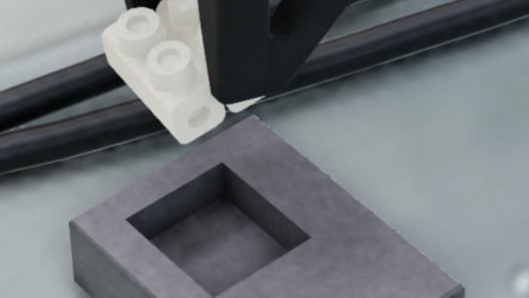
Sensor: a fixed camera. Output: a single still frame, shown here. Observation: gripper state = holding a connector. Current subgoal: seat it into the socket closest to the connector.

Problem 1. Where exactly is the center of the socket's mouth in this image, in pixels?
(217, 228)
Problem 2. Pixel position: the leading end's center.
(193, 79)
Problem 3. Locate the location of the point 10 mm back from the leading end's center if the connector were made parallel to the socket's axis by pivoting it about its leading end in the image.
(191, 37)
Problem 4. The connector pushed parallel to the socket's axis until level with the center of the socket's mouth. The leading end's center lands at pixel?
(197, 155)
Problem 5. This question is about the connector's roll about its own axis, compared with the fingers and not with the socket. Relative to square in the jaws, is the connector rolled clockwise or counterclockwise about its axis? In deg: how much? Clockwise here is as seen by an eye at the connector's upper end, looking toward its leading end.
clockwise, 4 degrees
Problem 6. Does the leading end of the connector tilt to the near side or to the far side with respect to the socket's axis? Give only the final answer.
far side
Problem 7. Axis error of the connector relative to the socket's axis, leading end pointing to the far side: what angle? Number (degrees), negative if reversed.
6
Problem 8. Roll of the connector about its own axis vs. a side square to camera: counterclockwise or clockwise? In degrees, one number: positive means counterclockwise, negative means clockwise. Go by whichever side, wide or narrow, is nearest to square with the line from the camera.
21
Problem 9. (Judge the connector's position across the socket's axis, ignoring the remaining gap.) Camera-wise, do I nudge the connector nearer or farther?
nearer
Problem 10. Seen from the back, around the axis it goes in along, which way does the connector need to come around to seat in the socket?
Counterclockwise
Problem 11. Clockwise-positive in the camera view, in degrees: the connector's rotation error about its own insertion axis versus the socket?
7°
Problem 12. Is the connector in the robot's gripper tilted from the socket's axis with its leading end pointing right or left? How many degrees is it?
right, 8 degrees
